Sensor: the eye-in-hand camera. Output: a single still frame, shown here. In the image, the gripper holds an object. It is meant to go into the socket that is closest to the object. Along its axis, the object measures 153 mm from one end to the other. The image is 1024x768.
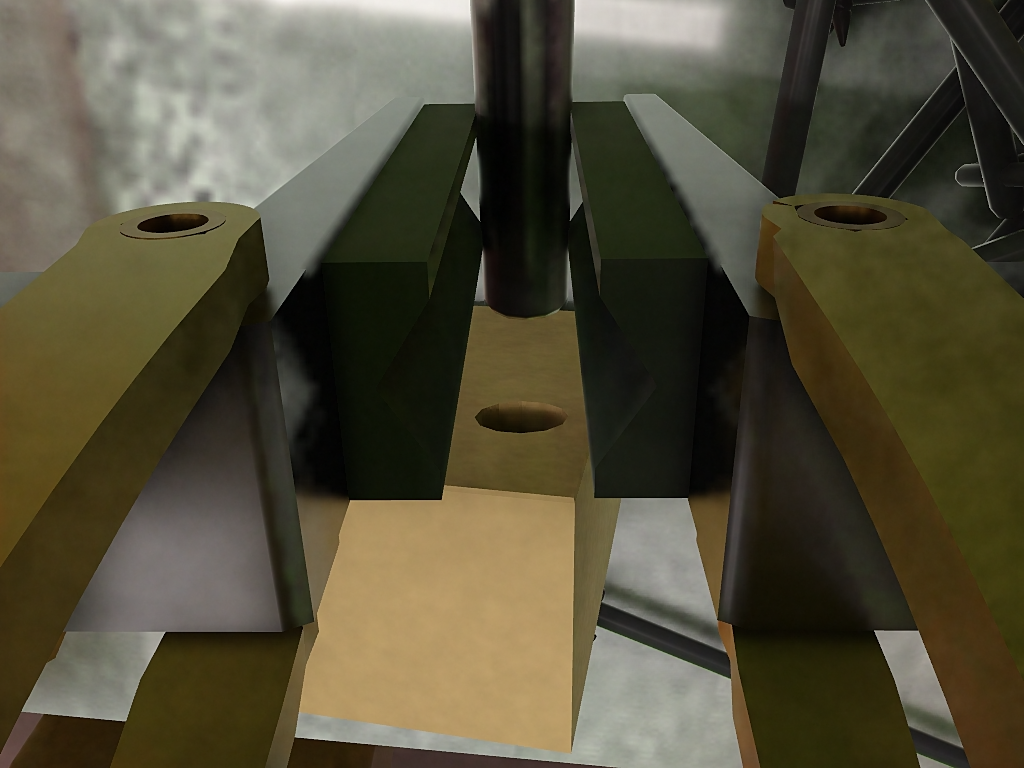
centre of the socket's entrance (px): (521, 416)
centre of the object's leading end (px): (525, 305)
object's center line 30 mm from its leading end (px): (523, 113)
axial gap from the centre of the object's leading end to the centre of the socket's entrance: 17.9 mm
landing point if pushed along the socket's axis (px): (526, 411)
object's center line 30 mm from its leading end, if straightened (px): (523, 99)
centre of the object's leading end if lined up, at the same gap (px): (520, 309)
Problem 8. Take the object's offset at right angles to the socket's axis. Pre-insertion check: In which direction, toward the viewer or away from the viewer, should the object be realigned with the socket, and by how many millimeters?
Toward the viewer, 1.7 mm
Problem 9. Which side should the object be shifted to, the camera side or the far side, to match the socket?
The camera side, 1.7 mm.
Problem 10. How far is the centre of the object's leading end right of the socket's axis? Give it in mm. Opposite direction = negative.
0.9
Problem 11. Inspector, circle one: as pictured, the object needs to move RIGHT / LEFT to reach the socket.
Left
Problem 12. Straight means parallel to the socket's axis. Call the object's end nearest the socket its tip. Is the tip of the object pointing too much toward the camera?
No
